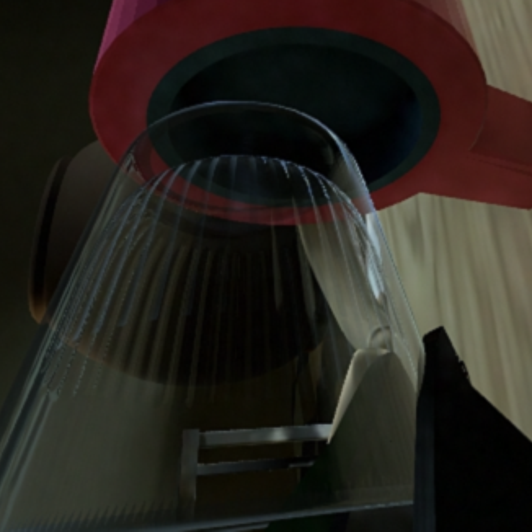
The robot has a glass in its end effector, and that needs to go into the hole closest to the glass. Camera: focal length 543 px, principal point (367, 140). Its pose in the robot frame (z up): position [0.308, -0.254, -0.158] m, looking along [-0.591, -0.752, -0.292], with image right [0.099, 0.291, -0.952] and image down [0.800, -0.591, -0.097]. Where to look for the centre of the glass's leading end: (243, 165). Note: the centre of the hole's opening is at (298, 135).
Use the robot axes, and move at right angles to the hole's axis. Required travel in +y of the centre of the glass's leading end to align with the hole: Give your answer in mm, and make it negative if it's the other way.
7.1
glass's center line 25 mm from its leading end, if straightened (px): (240, 252)

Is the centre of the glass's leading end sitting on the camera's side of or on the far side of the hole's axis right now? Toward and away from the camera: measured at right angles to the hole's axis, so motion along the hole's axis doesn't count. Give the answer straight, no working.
far side
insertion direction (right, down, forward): [-0.10, -0.80, 0.59]

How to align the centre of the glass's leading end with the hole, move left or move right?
right

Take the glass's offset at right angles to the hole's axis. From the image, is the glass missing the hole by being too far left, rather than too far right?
Yes

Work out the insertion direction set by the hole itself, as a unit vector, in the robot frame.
[-1.00, 0.00, 0.00]

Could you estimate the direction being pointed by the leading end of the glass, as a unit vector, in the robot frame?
[-1.00, 0.02, 0.01]

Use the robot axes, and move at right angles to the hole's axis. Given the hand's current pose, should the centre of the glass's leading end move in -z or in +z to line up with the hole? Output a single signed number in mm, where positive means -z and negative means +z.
13.4
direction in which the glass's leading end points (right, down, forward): [-0.10, -0.81, 0.57]
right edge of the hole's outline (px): (419, 136)
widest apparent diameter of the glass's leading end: 218 px
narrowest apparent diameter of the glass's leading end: 116 px
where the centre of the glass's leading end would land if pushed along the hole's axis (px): (244, 146)
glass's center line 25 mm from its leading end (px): (241, 253)
